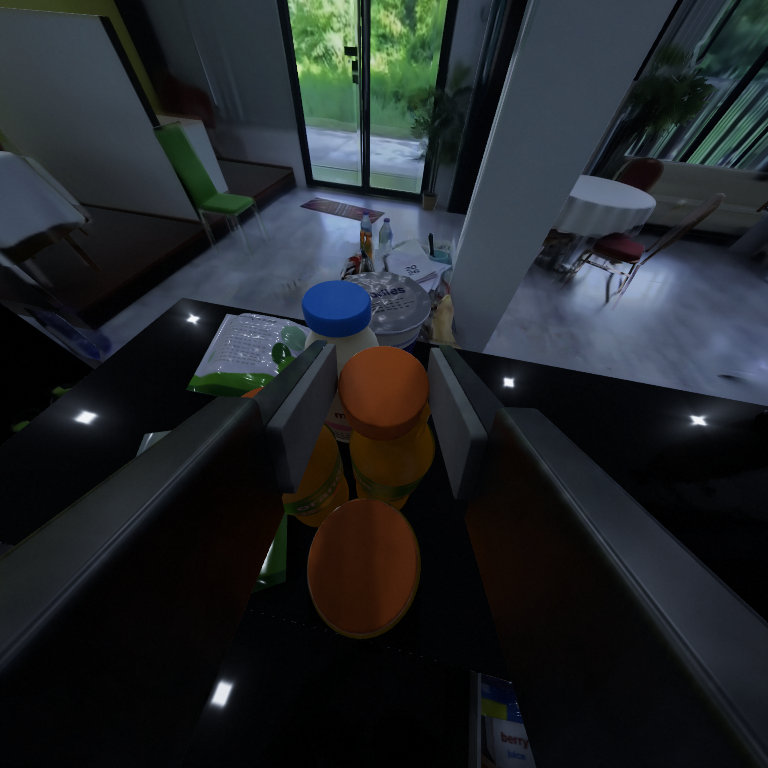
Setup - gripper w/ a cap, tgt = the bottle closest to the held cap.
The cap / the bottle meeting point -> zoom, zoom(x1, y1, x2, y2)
zoom(290, 340, 450, 500)
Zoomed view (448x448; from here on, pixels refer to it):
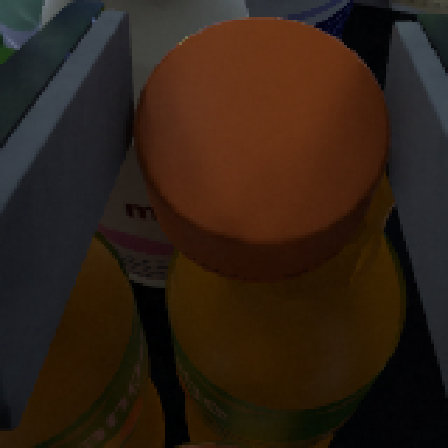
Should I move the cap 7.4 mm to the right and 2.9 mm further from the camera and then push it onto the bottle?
Not yet. Swing the cap's top 9.9° further from the camera, pivoting on its bottom. Then make that move, and slide it straight on.
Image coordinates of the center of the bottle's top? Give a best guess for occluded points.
(308, 182)
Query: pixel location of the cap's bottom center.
(259, 173)
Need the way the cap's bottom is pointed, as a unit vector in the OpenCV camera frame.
[-0.03, 0.44, 0.90]
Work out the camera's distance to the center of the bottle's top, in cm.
10.5 cm
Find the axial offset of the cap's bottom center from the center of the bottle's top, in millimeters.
5.1 mm
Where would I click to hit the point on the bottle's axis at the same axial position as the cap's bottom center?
(311, 164)
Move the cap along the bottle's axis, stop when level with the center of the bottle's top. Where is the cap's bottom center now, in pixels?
(257, 191)
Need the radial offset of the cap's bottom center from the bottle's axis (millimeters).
7.9 mm
